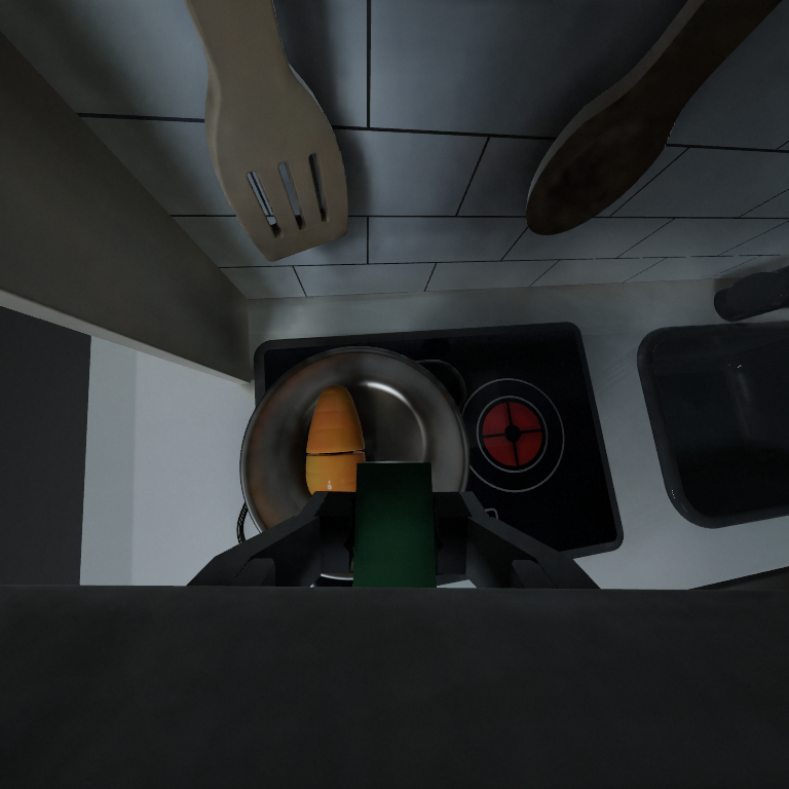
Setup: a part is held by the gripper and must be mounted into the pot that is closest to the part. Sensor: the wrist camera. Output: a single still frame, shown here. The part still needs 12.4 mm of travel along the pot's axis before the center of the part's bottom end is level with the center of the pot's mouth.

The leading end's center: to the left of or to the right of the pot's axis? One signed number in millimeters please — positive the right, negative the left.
13.4
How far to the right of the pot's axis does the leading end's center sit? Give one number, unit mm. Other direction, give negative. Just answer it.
13.4
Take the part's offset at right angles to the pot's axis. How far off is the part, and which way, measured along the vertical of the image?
20.8 mm toward the bottom
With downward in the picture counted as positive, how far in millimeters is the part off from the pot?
+20.8 mm
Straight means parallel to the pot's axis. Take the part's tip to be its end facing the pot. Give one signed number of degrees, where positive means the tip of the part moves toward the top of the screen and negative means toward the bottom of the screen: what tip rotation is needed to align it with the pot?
7
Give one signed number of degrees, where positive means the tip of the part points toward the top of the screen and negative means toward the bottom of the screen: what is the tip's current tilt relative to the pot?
-7
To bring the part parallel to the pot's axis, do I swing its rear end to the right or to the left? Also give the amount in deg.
right, 1°
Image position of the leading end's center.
[388, 503]
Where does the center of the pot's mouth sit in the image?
[360, 455]
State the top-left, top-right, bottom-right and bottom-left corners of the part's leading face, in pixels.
[361, 461], [413, 460], [416, 548], [359, 550]
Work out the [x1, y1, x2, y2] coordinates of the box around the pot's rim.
[245, 351, 465, 574]
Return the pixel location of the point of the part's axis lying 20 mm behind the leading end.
[391, 512]
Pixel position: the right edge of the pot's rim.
[465, 454]
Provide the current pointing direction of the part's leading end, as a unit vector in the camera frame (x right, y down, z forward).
[-0.09, 0.25, 0.96]
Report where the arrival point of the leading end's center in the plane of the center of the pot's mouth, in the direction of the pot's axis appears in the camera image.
[386, 495]
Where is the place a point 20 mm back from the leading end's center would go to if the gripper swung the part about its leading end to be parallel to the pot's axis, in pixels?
[392, 519]
